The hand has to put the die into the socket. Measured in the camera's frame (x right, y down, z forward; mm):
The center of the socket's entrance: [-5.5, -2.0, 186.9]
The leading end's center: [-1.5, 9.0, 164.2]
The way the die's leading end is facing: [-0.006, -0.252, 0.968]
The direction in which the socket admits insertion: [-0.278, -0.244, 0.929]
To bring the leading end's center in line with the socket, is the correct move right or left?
right
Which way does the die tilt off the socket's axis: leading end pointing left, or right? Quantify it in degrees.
16° right
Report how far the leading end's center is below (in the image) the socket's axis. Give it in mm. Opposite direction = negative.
5
